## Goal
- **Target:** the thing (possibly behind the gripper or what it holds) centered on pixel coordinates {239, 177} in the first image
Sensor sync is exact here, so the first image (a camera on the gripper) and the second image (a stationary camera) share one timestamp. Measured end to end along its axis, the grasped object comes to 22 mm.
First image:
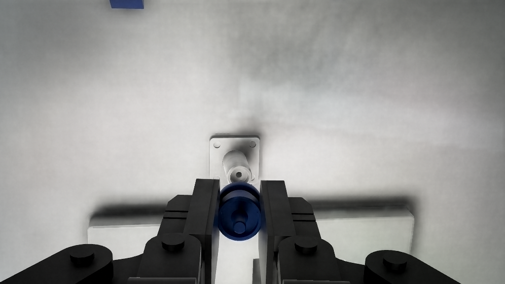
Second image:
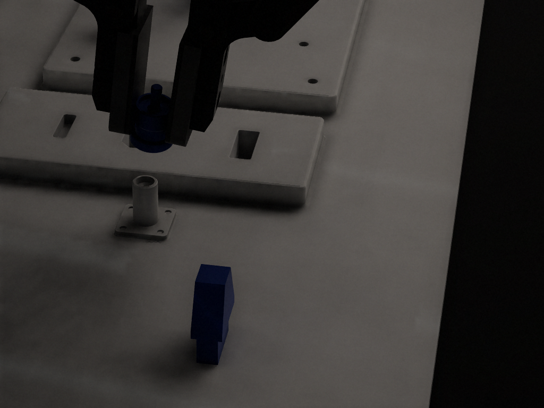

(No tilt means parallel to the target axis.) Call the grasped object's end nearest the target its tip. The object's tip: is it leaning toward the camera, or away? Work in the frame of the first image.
away

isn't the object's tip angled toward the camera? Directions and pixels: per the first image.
no

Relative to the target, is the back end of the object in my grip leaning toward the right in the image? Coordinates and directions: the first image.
No

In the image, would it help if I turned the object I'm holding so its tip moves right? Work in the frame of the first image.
No

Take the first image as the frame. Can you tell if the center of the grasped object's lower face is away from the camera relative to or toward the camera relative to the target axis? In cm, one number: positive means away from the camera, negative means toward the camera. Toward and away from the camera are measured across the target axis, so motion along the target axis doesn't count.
0.26

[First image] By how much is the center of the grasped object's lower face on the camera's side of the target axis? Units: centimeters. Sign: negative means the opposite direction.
-0.26
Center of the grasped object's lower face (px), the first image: (239, 203)
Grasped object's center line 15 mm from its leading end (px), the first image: (239, 219)
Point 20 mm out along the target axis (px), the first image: (247, 202)
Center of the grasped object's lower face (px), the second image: (151, 140)
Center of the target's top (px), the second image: (145, 181)
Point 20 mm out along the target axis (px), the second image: (144, 127)
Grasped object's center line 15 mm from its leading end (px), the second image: (155, 103)
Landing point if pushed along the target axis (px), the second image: (152, 176)
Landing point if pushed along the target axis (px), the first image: (234, 186)
